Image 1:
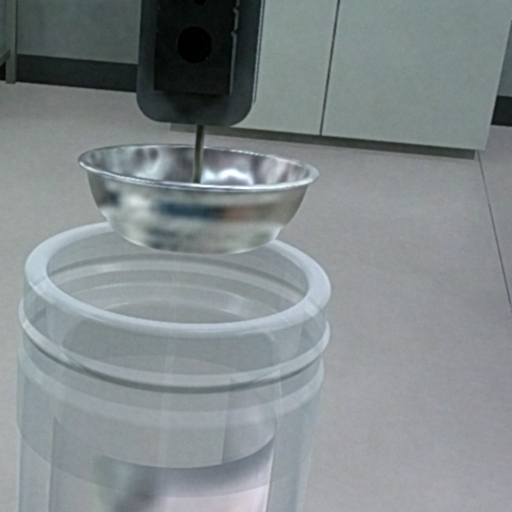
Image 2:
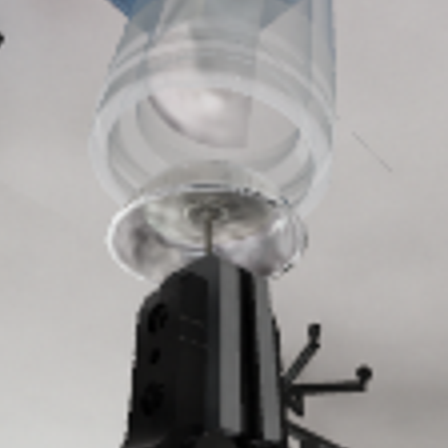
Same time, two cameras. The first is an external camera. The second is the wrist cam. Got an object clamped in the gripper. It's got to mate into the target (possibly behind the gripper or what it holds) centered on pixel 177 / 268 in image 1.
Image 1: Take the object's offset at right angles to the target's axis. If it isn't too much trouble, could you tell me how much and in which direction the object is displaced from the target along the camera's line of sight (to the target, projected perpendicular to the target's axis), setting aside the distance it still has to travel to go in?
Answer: 2 mm away from the camera

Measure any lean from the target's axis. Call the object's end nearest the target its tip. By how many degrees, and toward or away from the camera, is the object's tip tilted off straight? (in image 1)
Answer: 7 degrees, toward the camera.

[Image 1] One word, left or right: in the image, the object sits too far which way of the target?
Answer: right

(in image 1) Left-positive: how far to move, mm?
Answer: 2 mm

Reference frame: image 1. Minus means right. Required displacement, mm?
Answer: 2 mm
